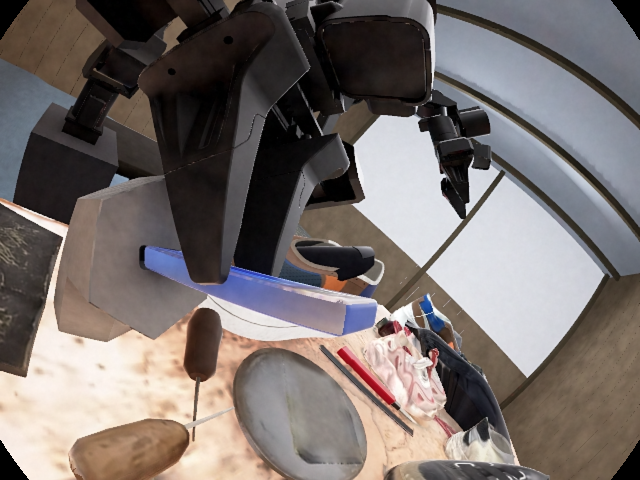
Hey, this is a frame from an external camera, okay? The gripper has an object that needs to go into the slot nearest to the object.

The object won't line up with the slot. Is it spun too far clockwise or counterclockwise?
It's spun 2.5° too far clockwise.

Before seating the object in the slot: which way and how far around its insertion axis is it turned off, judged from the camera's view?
clockwise 2.5°

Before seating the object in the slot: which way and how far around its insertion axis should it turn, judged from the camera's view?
counterclockwise 2.5°

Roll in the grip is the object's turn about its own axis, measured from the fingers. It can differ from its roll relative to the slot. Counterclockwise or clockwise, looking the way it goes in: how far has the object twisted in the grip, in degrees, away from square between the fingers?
counterclockwise, 9.4 degrees

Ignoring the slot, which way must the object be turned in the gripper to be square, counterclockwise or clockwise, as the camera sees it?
It must be turned clockwise in the gripper.

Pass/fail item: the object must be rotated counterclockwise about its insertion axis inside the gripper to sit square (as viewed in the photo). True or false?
False

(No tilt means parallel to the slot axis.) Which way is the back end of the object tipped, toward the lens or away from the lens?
Away from the lens

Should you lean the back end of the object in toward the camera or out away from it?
toward
